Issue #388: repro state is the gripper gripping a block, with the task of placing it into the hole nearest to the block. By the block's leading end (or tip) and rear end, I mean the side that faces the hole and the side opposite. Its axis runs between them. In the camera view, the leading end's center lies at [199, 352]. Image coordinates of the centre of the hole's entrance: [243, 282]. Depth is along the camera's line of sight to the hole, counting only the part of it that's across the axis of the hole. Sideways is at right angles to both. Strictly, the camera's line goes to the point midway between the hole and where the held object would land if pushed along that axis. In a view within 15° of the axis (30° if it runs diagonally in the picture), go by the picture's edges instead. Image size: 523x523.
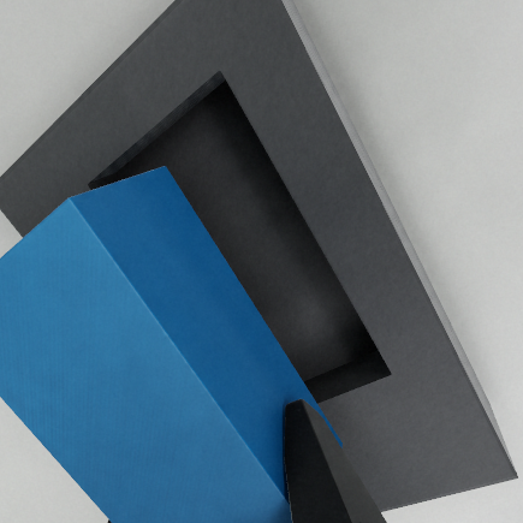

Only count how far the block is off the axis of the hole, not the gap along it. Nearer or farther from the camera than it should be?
farther
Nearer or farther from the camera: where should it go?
nearer
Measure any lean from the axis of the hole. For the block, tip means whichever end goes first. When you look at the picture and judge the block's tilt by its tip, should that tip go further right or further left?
The tip should go further left.
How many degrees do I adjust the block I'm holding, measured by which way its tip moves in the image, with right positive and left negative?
-2°
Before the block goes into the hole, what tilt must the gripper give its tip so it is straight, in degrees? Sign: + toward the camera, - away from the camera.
+2°
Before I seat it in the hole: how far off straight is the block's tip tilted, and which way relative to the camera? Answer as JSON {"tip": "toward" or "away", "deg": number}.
{"tip": "away", "deg": 2}
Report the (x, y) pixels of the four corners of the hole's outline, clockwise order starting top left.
[87, 184], [220, 69], [392, 374], [260, 425]
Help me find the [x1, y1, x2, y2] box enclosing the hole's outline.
[87, 69, 392, 425]
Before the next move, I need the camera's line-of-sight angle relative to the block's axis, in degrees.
32°
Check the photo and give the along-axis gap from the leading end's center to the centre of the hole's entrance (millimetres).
11.0 mm
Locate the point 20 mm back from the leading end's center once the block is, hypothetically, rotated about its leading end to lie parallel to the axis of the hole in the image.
[174, 395]
